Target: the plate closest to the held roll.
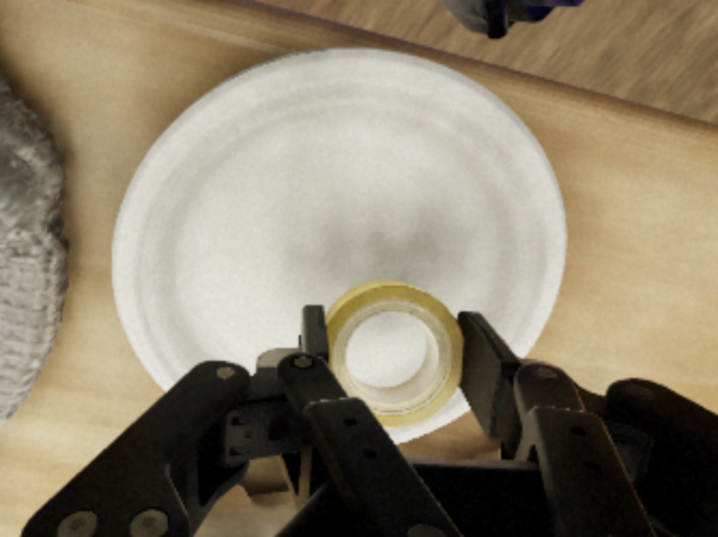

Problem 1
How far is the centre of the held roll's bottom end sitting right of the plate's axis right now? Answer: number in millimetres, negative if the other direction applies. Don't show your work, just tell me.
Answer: 9.4
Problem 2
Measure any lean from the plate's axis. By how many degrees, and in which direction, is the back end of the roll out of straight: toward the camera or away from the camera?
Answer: 21°, toward the camera
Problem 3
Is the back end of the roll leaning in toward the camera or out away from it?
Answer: toward
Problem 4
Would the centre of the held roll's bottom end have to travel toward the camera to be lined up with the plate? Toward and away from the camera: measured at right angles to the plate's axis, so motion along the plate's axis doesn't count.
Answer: Yes
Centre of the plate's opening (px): (339, 297)
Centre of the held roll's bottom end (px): (383, 346)
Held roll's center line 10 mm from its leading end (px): (389, 354)
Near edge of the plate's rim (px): (275, 94)
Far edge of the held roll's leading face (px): (404, 407)
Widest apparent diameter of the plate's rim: 415 px
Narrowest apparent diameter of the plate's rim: 359 px
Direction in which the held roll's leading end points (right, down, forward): [0.02, -0.12, 0.99]
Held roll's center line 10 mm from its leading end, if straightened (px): (390, 364)
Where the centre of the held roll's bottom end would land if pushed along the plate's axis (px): (378, 329)
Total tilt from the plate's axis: 21°
